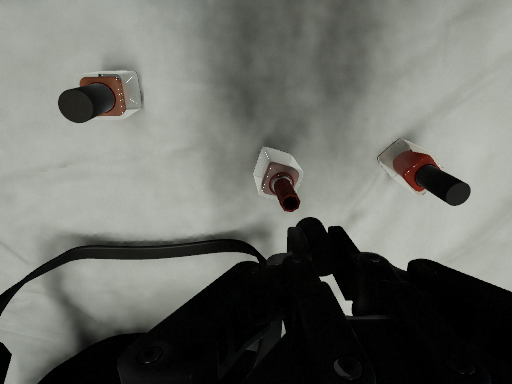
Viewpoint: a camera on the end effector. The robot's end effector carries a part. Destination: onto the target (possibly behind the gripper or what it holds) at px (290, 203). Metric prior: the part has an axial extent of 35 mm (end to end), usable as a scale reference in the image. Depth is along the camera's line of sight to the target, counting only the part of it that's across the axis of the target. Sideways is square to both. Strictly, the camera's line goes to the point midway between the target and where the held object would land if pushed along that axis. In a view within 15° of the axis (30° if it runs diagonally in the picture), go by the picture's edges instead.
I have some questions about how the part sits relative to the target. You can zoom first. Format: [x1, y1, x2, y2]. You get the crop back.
[240, 150, 380, 290]
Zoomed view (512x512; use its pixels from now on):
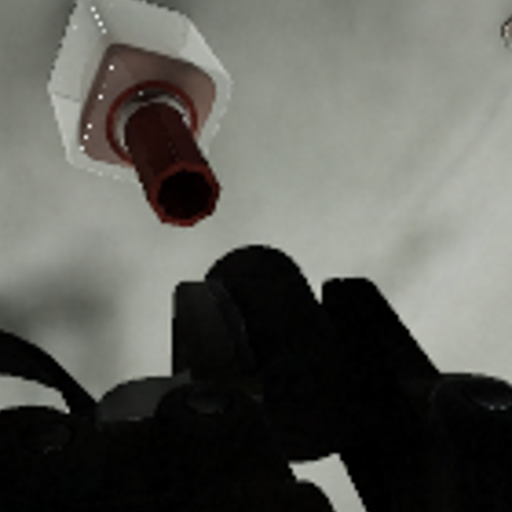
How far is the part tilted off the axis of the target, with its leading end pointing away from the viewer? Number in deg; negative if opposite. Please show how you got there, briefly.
Leading end at (252, 293)
30 mm back along its center line: (296, 390)
If it were straight, that would be at (310, 408)
The difference has a component of 21.2 px toward the viewer
At about 6.03 px/mm, that's 21.2 / 6.03 = 3.5 mm
Its tail end leans asin(3.5 / 30) = 7° that way, so its leading end points away from the viewer
=> 7
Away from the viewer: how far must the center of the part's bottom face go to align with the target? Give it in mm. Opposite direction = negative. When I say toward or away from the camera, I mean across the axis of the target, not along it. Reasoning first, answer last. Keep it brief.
Leading end at (252, 293), target at (184, 195)
Gap along the axis ≈ 20.9 mm
Pushed straight on, it lands at (221, 232)
Its miss has a component of 49.8 px away from the viewer
Scale that way ≈ 5.08 px/mm
Offset = 49.8 / 5.08 = 9.8 mm
=> -9.8
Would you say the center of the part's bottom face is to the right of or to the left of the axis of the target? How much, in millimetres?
2.9 mm right
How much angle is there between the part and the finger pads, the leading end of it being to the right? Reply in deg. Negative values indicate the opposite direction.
-1
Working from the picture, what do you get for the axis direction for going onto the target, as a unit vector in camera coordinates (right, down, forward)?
[-0.10, -0.40, 0.91]
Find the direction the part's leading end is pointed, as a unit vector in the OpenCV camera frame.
[-0.03, -0.31, 0.95]
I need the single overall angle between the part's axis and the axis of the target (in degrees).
7
